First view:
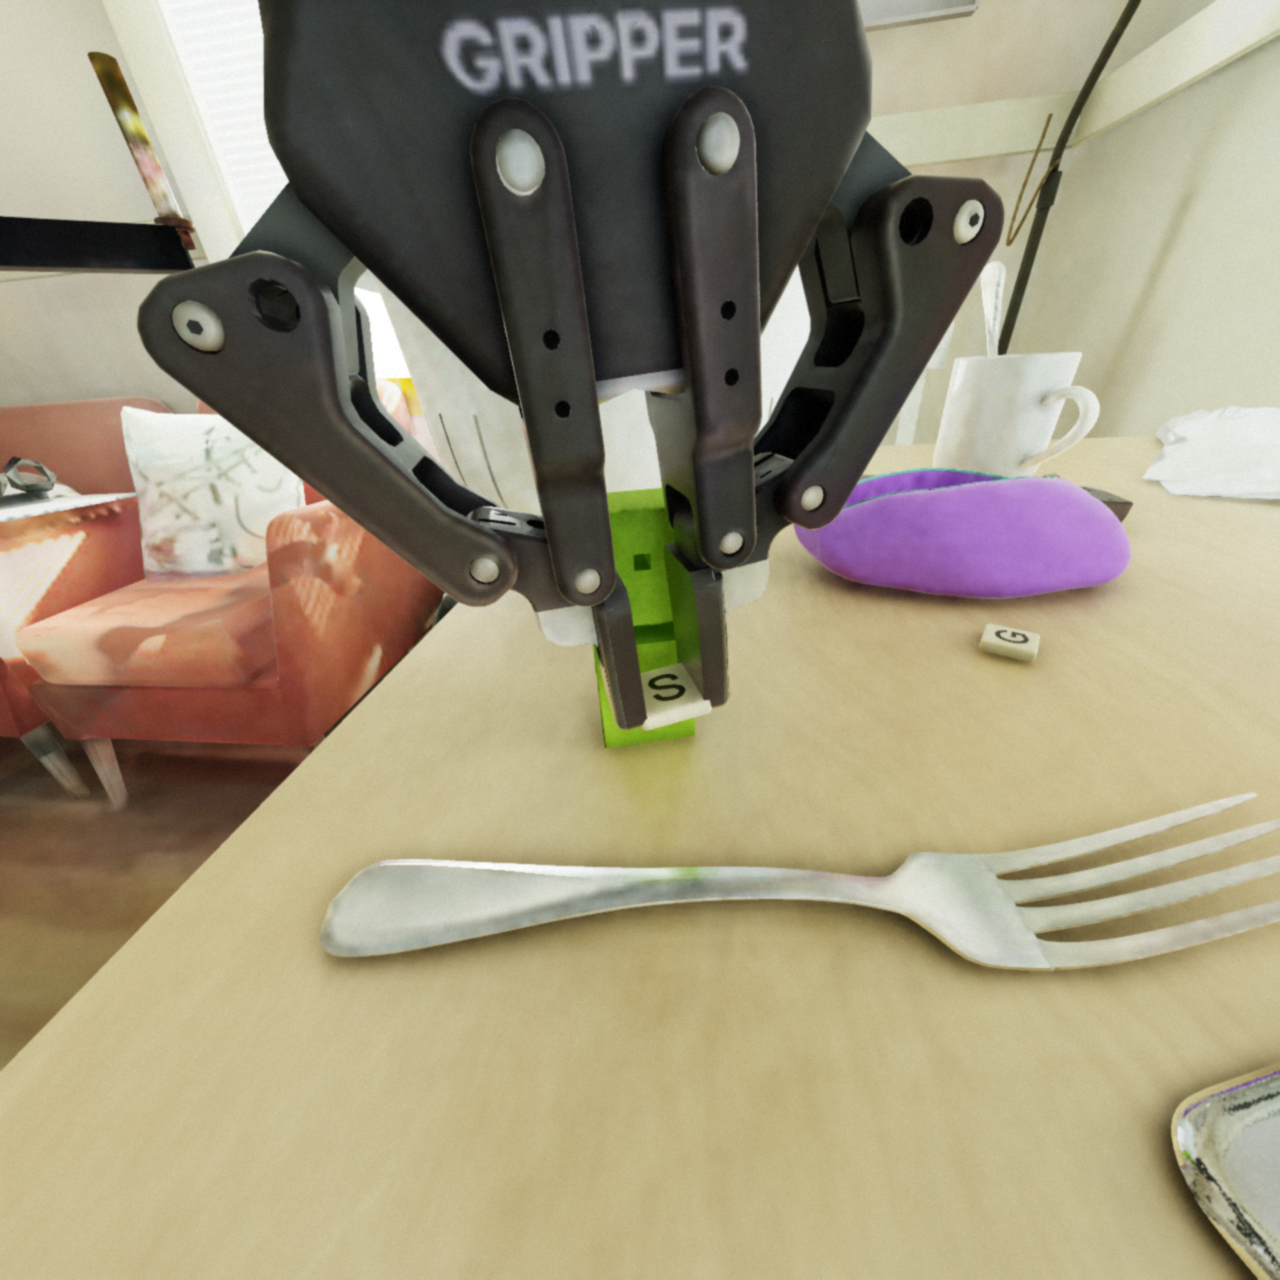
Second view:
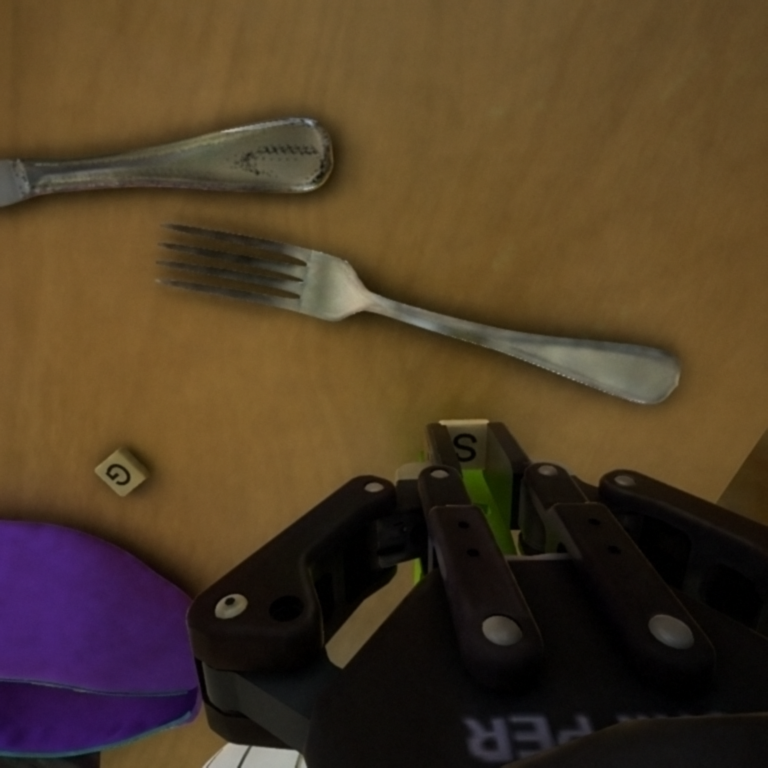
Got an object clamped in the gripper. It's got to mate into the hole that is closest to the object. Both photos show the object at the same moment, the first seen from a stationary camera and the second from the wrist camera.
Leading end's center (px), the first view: (657, 674)
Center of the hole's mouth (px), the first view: (645, 634)
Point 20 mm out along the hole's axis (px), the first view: (658, 670)
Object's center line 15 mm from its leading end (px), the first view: (673, 706)
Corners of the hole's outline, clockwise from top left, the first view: (610, 628), (679, 620), (680, 639), (612, 647)
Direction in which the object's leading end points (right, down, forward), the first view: [-0.23, -0.48, 0.84]
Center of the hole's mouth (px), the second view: (462, 506)
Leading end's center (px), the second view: (462, 468)
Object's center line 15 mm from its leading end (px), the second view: (464, 431)
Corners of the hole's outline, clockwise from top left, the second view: (434, 498), (489, 504), (491, 514), (434, 508)
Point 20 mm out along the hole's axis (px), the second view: (469, 458)
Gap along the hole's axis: 12.5 mm
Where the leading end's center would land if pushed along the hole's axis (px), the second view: (458, 497)
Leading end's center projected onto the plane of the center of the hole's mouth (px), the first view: (650, 651)
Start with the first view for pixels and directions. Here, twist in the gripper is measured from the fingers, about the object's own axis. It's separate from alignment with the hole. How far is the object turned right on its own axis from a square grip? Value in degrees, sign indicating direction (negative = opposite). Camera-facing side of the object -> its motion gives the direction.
-1
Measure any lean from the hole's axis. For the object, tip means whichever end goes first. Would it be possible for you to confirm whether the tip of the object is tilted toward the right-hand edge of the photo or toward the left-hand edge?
It is tilted toward the left-hand edge.
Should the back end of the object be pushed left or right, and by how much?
Left, 4°
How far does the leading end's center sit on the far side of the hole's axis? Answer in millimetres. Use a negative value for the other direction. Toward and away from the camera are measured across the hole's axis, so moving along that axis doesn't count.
6.4
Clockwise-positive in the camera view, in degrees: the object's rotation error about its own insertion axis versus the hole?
-6°
